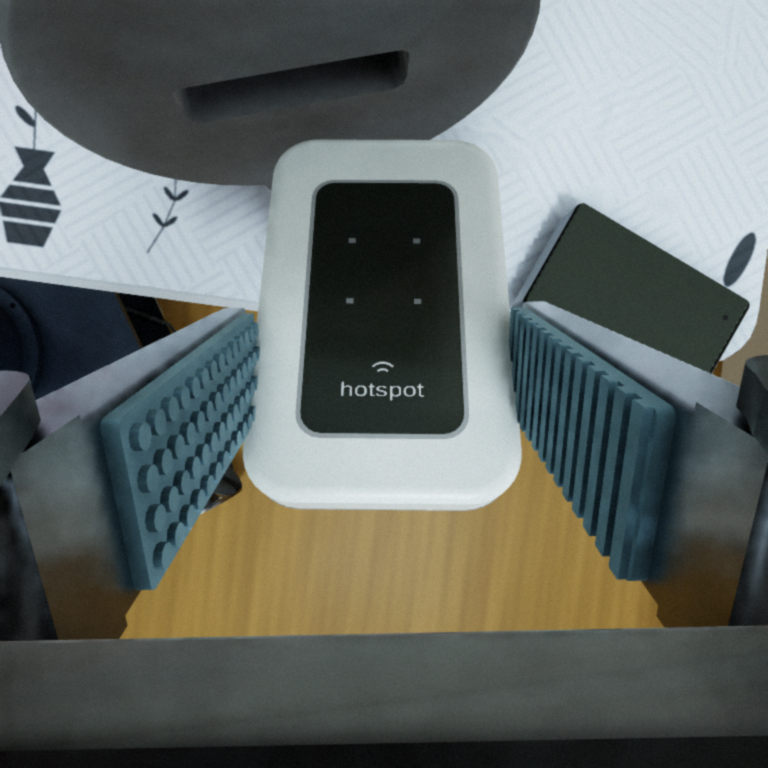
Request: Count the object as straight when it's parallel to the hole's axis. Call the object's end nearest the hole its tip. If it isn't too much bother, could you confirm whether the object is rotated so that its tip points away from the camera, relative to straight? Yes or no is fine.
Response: Yes
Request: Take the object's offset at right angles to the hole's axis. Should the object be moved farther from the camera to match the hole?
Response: No
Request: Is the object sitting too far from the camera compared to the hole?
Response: Yes
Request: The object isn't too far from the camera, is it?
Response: Yes, it is.
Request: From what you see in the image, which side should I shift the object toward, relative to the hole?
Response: The left
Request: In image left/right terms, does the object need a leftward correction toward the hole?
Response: Yes
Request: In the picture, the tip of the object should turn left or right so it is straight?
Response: left
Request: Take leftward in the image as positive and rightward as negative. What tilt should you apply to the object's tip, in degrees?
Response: 10.5°
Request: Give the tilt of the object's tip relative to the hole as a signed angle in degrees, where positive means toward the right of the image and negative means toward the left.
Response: +10.5°
